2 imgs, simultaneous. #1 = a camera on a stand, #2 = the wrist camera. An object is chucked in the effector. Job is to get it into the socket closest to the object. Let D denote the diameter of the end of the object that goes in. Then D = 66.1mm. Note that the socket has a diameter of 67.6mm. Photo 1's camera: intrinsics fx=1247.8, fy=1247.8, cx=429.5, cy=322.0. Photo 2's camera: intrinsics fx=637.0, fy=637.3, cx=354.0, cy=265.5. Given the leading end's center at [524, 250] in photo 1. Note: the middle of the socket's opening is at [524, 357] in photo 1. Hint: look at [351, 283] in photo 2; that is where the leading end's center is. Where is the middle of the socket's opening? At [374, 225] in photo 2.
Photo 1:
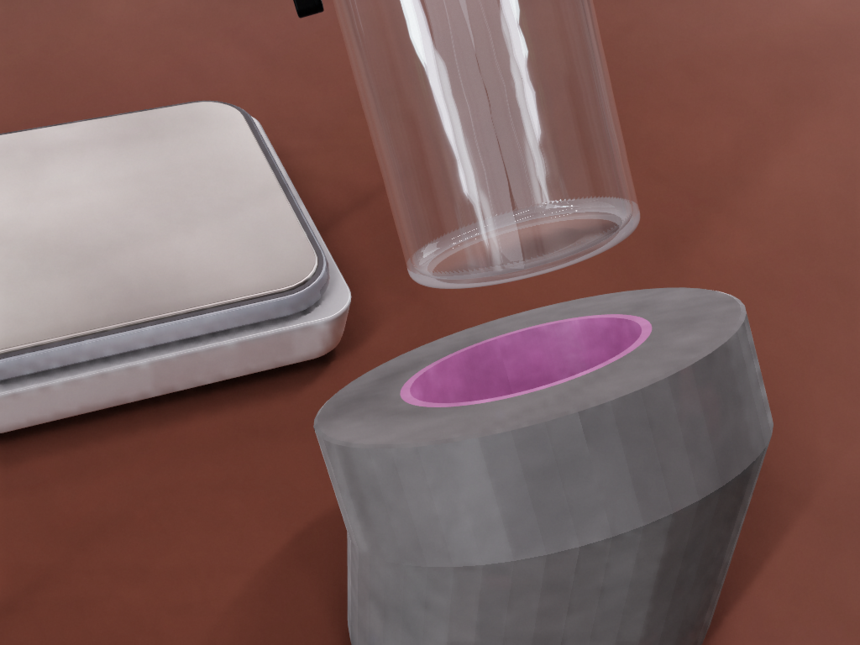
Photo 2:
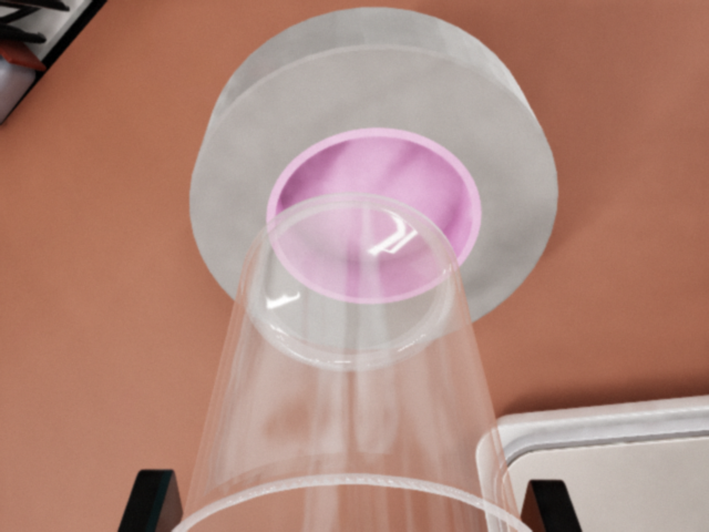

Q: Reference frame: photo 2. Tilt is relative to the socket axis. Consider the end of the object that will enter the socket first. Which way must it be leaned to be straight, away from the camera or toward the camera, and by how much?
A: Toward the camera, 5°
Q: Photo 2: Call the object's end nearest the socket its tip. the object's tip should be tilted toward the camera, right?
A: yes
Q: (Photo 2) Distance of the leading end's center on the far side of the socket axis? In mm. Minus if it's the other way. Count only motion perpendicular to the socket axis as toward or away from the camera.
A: 0
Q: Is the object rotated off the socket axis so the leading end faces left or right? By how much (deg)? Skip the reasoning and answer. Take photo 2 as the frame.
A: Right, 1 degree
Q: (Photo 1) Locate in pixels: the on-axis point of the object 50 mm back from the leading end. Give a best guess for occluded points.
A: [481, 74]
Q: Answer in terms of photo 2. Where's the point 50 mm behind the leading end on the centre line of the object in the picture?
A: [350, 405]
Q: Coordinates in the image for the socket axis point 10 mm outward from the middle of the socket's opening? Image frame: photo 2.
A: [375, 243]
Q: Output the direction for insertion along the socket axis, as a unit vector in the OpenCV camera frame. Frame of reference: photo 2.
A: [-0.02, -0.63, 0.77]
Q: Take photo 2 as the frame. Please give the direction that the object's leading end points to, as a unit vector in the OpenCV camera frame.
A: [0.00, -0.57, 0.82]
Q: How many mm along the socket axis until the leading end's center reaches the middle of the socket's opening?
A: 30 mm
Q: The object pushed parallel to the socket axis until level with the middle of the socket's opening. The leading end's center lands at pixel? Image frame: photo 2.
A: [349, 227]
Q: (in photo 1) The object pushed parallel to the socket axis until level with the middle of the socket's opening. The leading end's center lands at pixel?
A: [552, 349]
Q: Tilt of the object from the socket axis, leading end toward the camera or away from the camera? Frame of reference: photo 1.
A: Away
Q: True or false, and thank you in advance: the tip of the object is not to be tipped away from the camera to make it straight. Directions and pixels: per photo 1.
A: True
